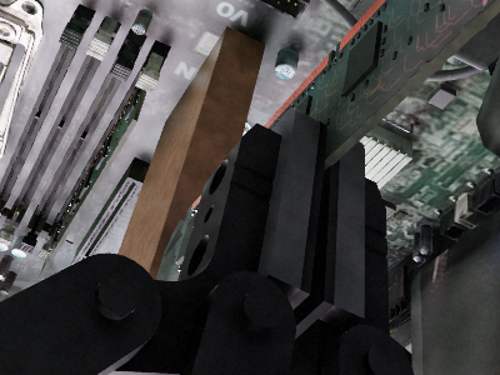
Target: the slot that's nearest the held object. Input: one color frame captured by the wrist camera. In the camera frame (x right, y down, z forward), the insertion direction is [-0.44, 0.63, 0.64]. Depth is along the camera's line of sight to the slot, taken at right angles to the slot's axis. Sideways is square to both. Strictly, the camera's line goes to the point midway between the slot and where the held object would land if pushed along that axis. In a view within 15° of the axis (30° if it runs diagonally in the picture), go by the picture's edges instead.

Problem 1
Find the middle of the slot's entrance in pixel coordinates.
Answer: (166, 283)

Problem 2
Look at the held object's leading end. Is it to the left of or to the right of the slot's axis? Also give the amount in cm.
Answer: left, 0.18 cm

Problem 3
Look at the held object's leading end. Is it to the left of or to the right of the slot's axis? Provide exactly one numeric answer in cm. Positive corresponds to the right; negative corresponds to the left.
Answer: -0.18

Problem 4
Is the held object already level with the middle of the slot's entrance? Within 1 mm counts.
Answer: no

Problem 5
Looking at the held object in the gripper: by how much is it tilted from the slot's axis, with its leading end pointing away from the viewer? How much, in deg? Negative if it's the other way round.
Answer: 1

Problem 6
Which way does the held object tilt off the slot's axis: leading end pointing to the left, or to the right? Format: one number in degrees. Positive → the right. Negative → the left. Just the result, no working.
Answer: -2

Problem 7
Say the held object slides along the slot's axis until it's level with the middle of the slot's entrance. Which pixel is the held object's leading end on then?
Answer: (156, 284)

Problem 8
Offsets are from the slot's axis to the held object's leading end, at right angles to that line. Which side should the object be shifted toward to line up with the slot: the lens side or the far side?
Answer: the far side

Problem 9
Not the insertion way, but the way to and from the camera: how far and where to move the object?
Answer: 1.9 mm farther from the camera

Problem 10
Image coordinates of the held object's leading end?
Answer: (174, 262)
